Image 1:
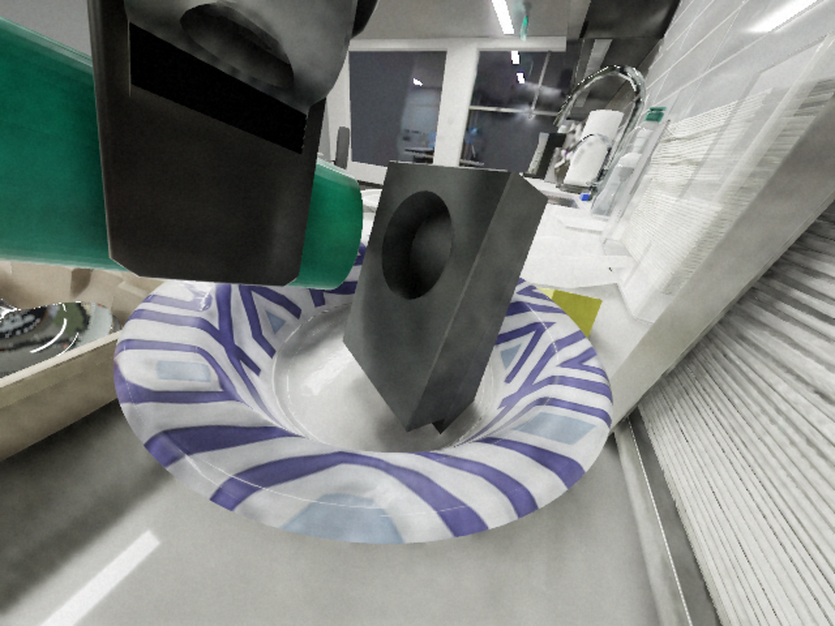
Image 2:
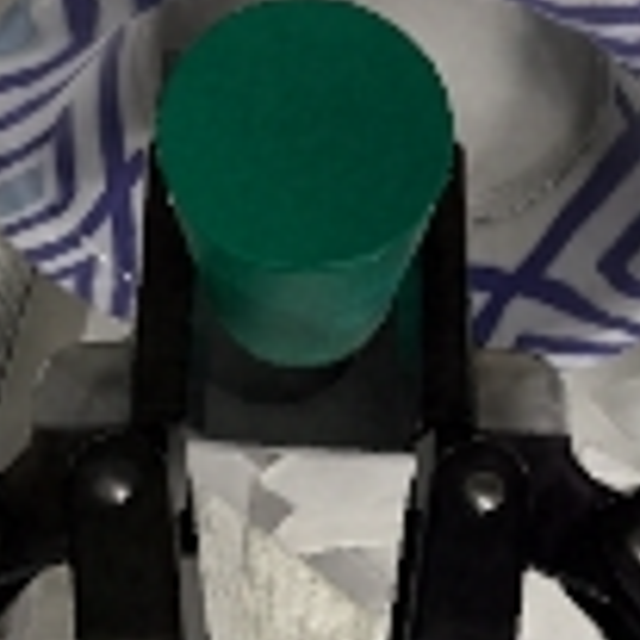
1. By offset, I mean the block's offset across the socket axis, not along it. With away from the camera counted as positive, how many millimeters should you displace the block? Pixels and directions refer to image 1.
-4 mm
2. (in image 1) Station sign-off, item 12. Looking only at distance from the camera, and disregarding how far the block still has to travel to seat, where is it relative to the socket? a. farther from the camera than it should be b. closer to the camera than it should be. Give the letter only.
a
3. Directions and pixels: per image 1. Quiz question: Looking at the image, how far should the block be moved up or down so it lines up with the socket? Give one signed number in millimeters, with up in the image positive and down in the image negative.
+2 mm
